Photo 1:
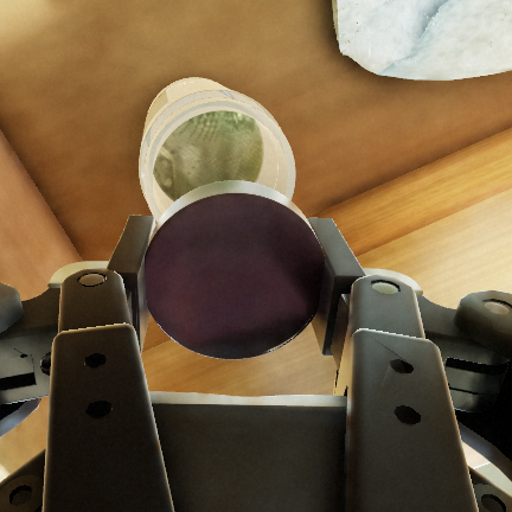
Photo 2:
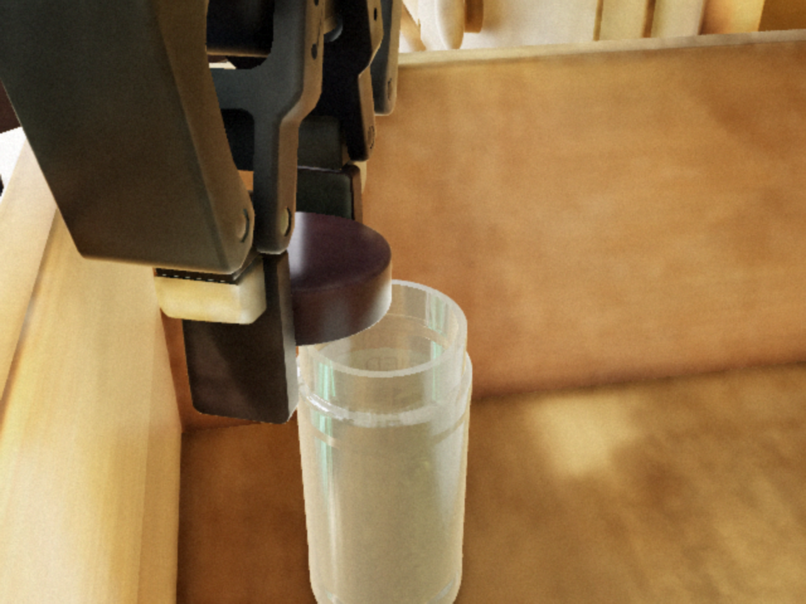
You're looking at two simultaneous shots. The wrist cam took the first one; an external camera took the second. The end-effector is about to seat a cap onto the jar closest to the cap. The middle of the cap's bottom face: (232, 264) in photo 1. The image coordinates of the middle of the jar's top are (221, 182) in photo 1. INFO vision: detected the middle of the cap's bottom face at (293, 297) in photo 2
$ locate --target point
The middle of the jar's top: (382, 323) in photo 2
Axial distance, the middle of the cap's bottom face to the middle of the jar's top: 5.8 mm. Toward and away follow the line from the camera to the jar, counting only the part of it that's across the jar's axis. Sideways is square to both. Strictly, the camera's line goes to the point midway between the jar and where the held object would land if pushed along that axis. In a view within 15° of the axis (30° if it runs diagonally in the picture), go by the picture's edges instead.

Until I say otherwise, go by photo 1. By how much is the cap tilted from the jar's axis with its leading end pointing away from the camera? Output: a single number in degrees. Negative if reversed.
3
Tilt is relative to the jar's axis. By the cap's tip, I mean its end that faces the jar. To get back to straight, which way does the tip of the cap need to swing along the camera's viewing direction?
Toward the camera
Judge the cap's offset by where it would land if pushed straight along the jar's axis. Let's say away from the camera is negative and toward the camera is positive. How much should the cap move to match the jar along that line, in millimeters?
+19.3 mm
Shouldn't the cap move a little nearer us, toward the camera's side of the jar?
Yes
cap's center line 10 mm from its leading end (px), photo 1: (233, 281)
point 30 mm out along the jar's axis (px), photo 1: (242, 222)
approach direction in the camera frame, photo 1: [-0.11, -0.45, 0.89]
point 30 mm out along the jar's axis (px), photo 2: (379, 206)
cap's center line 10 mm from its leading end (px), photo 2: (292, 257)
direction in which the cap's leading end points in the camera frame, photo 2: [-0.03, 0.89, 0.46]
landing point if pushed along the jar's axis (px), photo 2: (295, 318)
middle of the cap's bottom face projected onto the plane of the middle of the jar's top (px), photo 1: (228, 255)
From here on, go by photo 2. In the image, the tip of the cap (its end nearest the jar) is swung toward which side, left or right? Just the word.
left
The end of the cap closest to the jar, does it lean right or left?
It leans left.
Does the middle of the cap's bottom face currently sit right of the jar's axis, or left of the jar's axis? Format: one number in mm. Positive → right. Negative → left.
-19.7
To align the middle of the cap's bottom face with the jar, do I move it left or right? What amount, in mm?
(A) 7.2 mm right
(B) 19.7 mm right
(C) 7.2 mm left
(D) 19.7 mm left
B
